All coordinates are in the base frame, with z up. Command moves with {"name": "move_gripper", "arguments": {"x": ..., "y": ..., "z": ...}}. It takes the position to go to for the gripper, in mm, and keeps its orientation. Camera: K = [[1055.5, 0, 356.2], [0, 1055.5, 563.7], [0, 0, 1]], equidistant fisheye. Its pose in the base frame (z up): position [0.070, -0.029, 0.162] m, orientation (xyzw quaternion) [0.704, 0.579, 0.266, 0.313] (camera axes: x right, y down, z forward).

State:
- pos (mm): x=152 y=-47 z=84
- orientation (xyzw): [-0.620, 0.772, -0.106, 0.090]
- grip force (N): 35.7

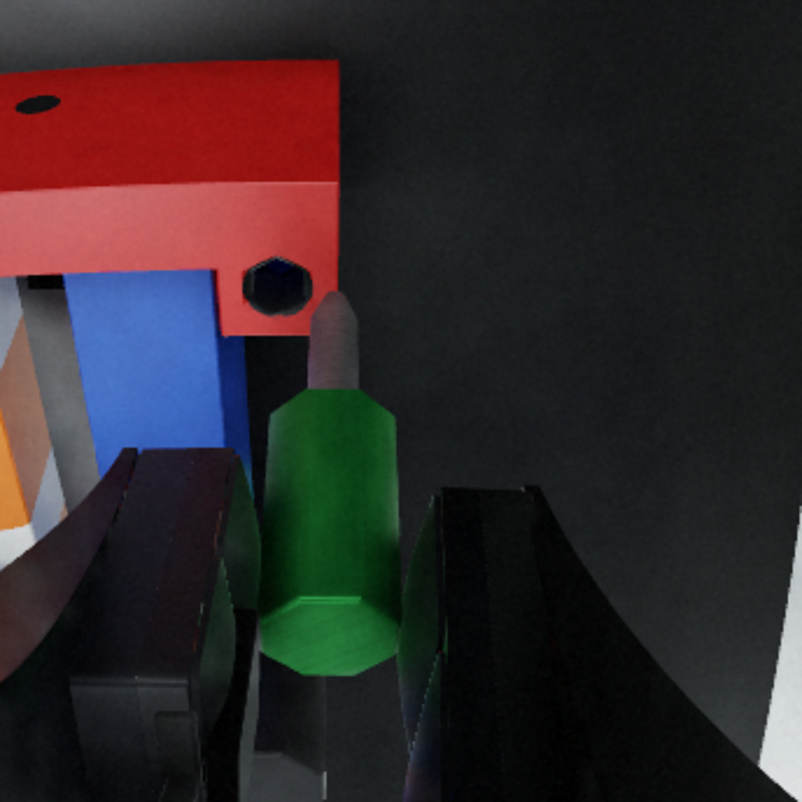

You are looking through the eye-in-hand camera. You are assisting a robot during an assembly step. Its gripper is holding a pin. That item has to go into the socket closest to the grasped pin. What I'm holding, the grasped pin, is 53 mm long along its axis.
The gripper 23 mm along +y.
{"name": "move_gripper", "arguments": {"x": 152, "y": -24, "z": 84}}
